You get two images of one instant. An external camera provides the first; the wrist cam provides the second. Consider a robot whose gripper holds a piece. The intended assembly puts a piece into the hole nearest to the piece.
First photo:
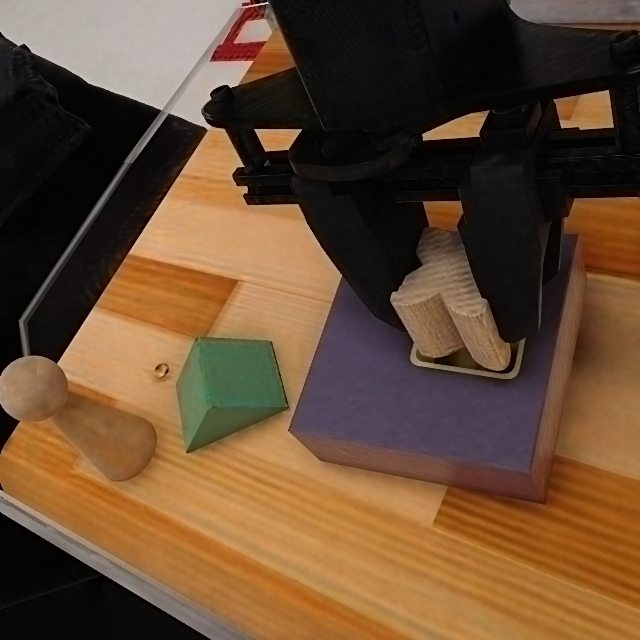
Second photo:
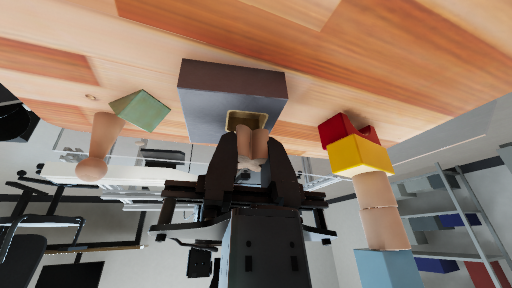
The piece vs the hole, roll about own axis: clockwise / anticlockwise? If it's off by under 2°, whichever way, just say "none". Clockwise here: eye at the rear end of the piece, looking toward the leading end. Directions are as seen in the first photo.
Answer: Clockwise

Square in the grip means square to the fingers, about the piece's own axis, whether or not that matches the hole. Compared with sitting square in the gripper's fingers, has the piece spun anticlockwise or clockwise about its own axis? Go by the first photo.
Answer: Clockwise

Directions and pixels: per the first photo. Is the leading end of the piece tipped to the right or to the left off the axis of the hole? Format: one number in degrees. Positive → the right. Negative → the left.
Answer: 0

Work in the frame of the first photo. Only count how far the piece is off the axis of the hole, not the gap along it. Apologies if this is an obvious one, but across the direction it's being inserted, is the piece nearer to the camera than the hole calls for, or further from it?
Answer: nearer

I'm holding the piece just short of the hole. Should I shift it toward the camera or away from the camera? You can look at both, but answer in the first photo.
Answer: I should shift it away from the camera.

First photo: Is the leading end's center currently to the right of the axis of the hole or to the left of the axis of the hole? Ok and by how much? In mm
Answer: 0.5 mm right

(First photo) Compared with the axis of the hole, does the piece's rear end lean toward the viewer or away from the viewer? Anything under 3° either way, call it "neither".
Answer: Away
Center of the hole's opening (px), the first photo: [472, 323]
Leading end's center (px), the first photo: [475, 324]
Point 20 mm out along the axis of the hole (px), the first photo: [455, 284]
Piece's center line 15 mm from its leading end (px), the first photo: [459, 291]
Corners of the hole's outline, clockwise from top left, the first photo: [437, 277], [533, 282], [512, 374], [412, 363]
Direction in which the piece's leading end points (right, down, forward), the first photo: [0.41, 0.56, 0.72]
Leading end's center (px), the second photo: [249, 135]
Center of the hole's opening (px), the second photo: [246, 123]
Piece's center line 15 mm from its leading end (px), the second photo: [249, 152]
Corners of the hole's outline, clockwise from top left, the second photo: [229, 110], [268, 114], [259, 133], [226, 131]
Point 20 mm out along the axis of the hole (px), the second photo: [246, 146]
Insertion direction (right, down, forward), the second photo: [-0.04, -0.90, 0.44]
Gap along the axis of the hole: 8.2 mm
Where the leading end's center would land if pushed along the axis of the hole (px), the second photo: [249, 126]
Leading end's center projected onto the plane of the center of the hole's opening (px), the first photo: [481, 339]

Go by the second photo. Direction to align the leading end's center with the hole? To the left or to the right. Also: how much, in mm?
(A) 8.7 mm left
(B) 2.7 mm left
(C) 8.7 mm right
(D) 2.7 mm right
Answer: B
